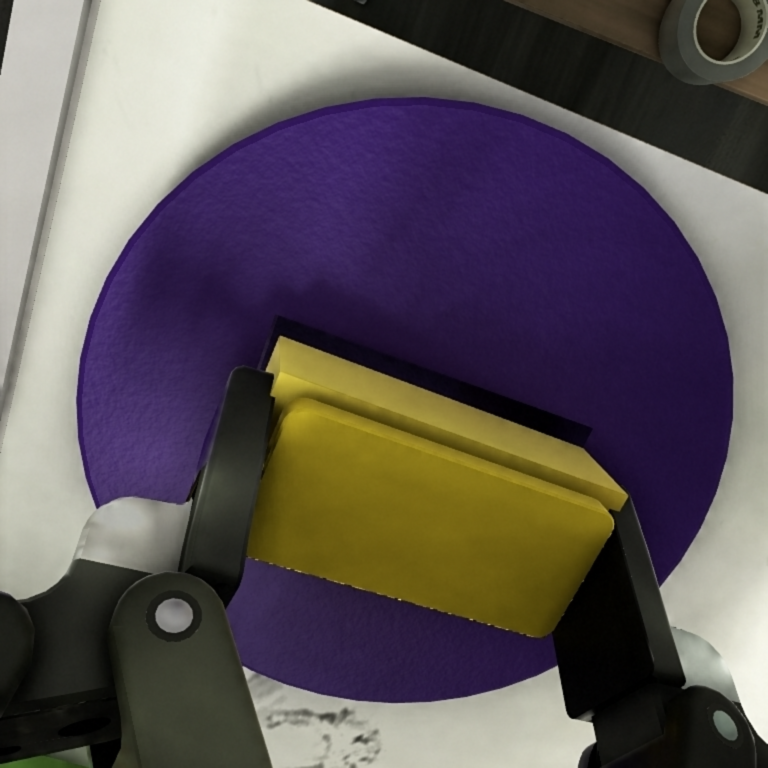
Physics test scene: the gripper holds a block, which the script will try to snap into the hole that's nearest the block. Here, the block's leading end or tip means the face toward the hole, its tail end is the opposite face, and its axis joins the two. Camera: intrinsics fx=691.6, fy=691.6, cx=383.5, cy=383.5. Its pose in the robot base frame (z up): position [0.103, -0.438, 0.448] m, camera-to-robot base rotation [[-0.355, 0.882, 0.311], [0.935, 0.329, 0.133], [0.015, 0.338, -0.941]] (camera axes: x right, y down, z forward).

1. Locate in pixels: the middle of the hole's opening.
(406, 449)
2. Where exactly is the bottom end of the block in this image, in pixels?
(406, 467)
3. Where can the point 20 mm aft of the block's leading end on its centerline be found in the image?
(427, 522)
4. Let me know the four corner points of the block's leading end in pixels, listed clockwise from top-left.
(279, 335), (583, 448), (511, 577), (218, 488)
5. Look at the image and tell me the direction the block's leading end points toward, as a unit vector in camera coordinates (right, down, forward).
[-0.14, -0.34, 0.93]
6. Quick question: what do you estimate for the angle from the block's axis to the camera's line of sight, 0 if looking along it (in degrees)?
29 deg
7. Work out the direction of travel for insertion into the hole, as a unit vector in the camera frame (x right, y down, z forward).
[-0.02, -0.34, 0.94]
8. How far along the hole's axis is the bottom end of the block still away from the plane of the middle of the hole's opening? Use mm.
7.4 mm
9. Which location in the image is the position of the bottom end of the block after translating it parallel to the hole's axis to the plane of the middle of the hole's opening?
(405, 451)
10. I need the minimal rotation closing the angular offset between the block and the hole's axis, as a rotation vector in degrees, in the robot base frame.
[7, 2, 0]
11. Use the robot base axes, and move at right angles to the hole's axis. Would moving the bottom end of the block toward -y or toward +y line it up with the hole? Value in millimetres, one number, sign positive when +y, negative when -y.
0.2
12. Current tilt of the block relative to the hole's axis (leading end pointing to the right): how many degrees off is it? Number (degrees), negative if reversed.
-7
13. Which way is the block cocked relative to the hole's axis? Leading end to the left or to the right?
Left
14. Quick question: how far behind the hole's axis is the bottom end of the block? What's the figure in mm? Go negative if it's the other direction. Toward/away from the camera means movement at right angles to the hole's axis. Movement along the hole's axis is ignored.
0.3
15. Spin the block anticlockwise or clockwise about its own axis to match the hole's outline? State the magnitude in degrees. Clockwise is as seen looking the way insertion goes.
Anticlockwise, 3 deg
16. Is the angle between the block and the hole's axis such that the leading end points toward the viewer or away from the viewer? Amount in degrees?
Toward, 1 deg
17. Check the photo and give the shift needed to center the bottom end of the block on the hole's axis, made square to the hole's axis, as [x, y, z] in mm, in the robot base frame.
[-0.5, 0.2, 0.0]
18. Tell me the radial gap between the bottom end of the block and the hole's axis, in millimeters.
0.5 mm
